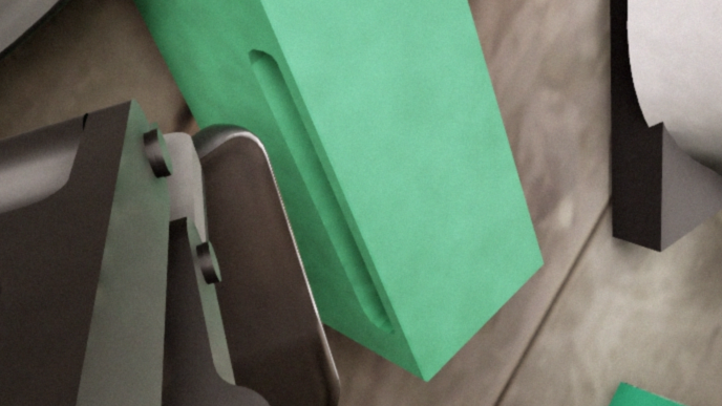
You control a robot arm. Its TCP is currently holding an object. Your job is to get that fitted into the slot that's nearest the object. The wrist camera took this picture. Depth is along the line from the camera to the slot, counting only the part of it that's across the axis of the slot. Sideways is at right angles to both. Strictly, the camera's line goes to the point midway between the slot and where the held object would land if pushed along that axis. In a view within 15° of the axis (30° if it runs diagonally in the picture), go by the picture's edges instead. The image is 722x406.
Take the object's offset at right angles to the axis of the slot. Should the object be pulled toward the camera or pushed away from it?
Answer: pulled
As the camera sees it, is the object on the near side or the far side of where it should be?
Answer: the far side
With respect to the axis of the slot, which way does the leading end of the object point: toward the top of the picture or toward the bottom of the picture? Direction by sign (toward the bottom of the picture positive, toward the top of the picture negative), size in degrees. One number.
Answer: +0.5
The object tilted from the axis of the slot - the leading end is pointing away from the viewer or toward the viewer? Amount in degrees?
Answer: away, 12.6°
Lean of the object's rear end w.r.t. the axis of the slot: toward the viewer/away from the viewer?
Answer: toward
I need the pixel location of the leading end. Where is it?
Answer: (295, 267)
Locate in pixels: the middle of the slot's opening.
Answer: (327, 205)
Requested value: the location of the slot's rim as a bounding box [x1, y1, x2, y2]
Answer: [252, 49, 390, 333]
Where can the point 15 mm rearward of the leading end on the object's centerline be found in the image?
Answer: (244, 312)
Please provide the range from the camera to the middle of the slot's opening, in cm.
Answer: 17.6 cm
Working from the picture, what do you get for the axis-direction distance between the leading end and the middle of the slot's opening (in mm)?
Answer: 12.0 mm
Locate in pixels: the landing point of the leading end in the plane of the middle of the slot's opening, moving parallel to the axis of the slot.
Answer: (338, 229)
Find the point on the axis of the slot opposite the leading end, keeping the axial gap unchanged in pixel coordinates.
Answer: (283, 242)
